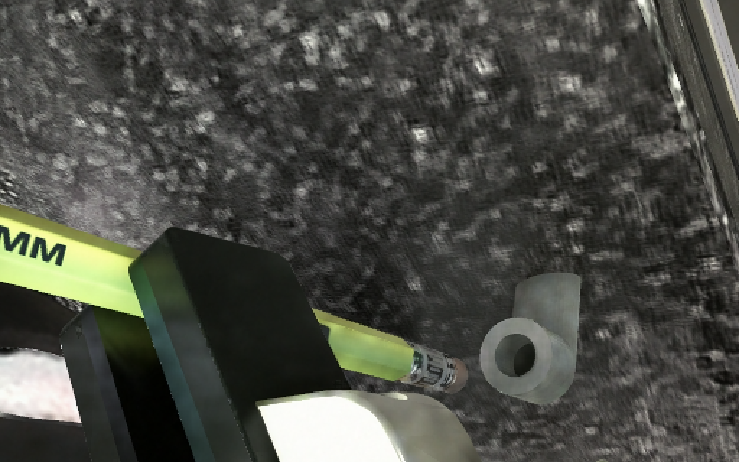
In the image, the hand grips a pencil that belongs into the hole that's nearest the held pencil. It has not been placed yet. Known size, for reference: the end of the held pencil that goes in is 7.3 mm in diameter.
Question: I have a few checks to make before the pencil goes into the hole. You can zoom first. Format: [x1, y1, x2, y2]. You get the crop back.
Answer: [340, 192, 610, 462]
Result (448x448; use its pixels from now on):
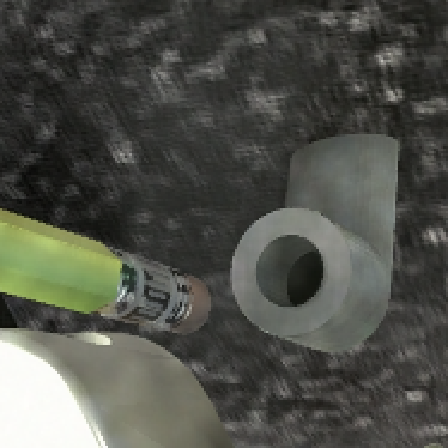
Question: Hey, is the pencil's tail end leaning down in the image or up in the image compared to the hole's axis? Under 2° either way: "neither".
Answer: neither
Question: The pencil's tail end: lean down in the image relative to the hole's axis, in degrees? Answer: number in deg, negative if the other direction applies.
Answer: 1.5
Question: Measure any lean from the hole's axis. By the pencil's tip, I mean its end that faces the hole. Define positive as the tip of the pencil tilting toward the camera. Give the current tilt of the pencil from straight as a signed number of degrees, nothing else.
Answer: 2.7
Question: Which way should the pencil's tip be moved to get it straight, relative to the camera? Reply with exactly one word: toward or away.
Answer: away
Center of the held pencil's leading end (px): [187, 305]
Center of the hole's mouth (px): [289, 270]
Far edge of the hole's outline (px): [258, 258]
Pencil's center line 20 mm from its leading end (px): [90, 276]
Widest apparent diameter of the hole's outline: 73 px
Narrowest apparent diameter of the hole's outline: 67 px
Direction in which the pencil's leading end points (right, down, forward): [0.60, 0.30, 0.74]
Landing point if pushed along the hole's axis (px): [271, 334]
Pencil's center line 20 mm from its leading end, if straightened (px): [98, 274]
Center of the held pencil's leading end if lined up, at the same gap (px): [207, 234]
